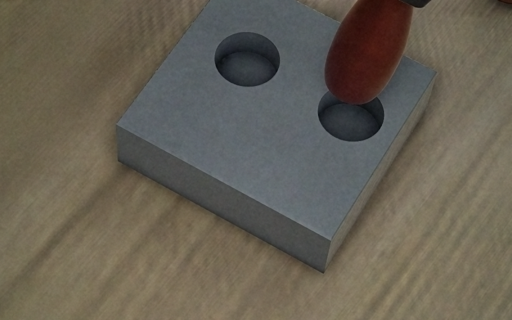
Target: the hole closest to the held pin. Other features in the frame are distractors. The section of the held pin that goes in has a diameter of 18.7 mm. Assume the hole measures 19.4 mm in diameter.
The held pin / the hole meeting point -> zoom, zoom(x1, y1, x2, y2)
zoom(220, 0, 460, 240)
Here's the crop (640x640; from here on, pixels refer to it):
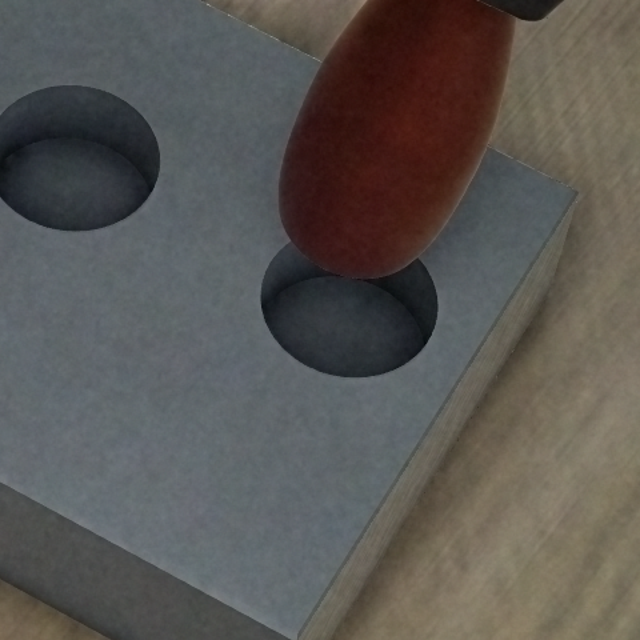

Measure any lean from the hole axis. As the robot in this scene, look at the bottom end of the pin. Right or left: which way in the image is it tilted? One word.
left

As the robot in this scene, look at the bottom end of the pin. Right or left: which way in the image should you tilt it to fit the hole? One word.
right

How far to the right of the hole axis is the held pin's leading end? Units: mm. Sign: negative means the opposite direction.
-1.6

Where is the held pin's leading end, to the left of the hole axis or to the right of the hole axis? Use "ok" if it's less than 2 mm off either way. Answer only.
ok
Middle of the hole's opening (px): (349, 300)
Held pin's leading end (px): (352, 213)
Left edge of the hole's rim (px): (262, 282)
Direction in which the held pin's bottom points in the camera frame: [-0.18, 0.46, 0.87]
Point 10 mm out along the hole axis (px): (360, 251)
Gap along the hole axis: 17.5 mm
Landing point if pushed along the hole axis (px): (334, 300)
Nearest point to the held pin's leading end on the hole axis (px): (368, 213)
